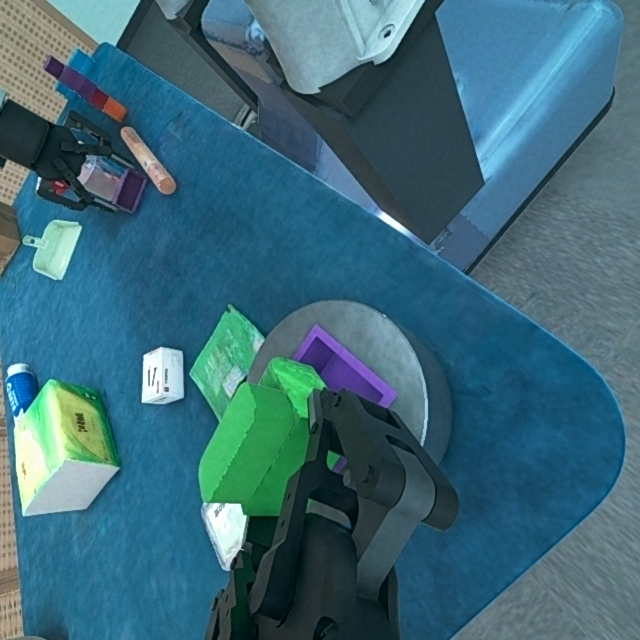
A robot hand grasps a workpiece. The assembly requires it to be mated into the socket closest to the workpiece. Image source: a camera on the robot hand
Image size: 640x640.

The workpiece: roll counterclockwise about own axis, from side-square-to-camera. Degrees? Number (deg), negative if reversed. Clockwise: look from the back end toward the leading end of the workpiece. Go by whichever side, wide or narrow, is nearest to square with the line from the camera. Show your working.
Across its leading end, its midline runs from (284, 473) to (332, 393)
Square to the camera, that would run from (298, 490) to (315, 384)
So it's rolled about 36° clockwise
=> -36
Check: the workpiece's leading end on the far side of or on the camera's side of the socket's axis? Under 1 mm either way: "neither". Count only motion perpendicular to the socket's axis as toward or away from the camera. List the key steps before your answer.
Leading end at (307, 434), socket at (319, 402)
Gap along the axis ≈ 16.7 mm
Pushed straight in, it lands at (321, 434)
Its miss has a component of 2.8 px towards the camera
Scale that way ≈ 1.24 px/mm
Offset = 2.8 / 1.24 = 2.3 mm
=> camera's side
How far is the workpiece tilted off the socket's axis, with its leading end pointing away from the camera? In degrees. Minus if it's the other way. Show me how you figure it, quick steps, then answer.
If it were straight, the workpiece would be seen about 35° from end-on
It's seen about 54° from end-on
Its back end leans 54 - 35 = 19° away from the camera, so its leading end points towards the camera
=> -19
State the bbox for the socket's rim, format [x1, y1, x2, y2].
[266, 335, 384, 477]
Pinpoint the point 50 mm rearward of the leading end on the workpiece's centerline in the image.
(234, 422)
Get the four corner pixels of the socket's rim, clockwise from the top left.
(316, 335), (384, 395), (323, 477), (266, 407)
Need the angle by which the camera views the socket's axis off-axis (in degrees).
33 degrees
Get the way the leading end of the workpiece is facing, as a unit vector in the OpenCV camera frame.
[0.78, 0.31, 0.54]
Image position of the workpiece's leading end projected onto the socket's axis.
(305, 401)
